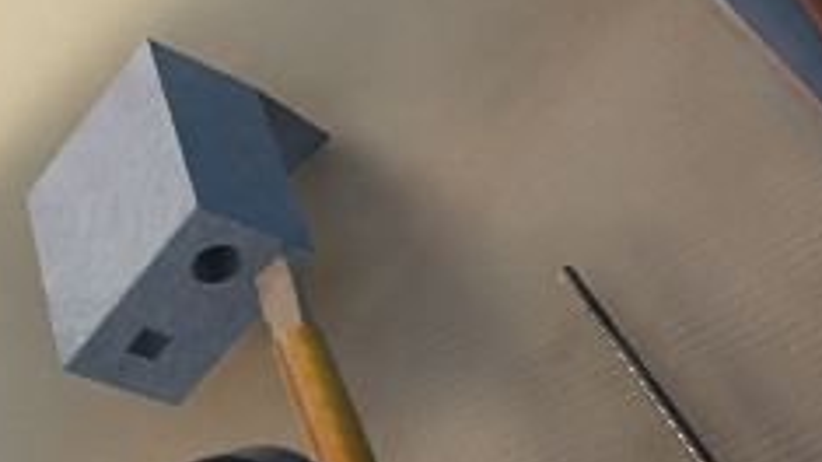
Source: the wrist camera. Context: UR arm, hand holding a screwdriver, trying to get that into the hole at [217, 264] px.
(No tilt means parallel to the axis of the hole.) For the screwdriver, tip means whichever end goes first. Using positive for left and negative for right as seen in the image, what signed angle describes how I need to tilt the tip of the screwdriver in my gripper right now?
-4°
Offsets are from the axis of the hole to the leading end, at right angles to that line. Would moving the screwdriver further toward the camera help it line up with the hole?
Yes
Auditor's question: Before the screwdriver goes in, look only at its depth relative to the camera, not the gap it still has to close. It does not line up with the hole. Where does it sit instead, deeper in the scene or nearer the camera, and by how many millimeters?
Deeper in the scene, 2 mm
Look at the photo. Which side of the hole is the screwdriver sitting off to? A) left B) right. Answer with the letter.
B
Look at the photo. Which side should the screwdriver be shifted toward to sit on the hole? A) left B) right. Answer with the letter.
A
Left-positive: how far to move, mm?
7 mm
